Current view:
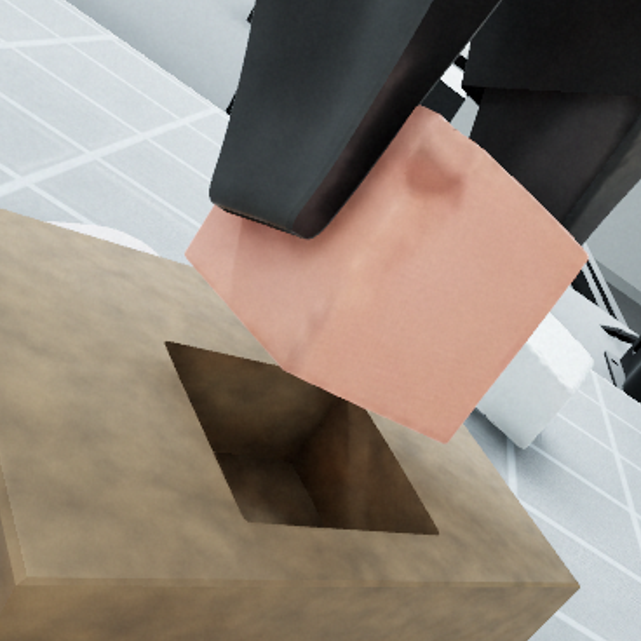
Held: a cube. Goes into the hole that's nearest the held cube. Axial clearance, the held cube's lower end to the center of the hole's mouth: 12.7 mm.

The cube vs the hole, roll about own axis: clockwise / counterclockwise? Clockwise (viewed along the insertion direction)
clockwise

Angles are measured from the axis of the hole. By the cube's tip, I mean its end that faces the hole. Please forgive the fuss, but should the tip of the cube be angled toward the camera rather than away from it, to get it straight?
No

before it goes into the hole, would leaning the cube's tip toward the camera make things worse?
yes

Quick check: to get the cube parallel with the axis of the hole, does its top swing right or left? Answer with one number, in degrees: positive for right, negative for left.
-0.5

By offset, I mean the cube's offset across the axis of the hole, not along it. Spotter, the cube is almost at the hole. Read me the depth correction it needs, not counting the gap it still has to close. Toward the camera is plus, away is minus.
+1 mm

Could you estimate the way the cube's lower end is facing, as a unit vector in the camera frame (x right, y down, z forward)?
[-0.58, 0.79, 0.19]

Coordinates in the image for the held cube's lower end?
[317, 353]

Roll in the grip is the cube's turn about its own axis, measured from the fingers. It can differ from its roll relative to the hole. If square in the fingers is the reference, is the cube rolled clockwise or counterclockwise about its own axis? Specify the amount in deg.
clockwise, 1.1°

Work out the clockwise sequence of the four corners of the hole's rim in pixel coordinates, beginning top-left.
[161, 338], [348, 381], [446, 536], [244, 522]

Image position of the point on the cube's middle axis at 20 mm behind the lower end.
[394, 242]
